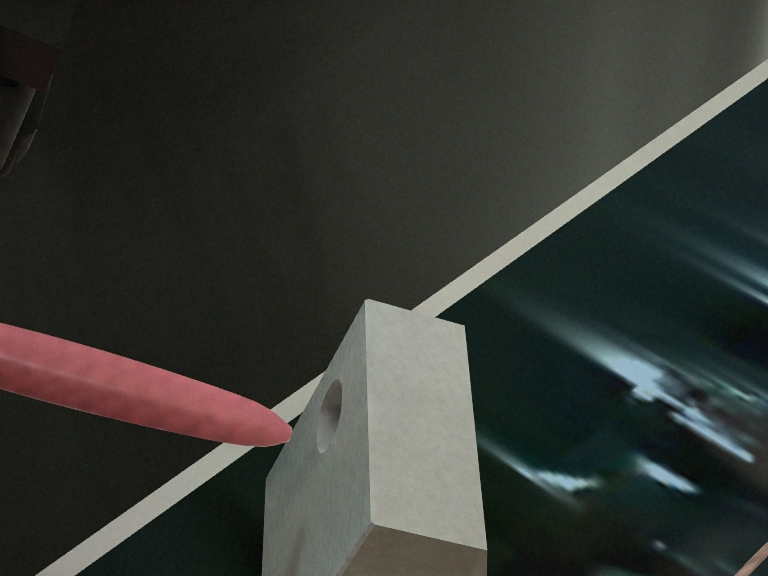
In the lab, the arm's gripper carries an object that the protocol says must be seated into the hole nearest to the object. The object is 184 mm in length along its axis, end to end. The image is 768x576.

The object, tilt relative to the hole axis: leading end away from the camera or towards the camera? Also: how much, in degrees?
0 deg
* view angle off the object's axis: 75 deg
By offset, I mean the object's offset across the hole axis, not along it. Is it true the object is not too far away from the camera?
Yes
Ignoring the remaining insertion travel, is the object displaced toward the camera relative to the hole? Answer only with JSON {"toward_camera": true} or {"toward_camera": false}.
{"toward_camera": true}
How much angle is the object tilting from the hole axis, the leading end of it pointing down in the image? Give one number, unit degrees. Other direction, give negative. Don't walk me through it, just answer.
1
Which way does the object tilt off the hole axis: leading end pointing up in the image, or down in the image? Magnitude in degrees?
down, 1 deg
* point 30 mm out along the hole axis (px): (176,377)
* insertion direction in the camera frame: [0.92, 0.26, 0.28]
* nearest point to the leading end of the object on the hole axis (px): (292,406)
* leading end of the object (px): (289,434)
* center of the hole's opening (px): (329,415)
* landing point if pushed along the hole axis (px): (327,443)
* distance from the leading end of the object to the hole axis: 6 mm
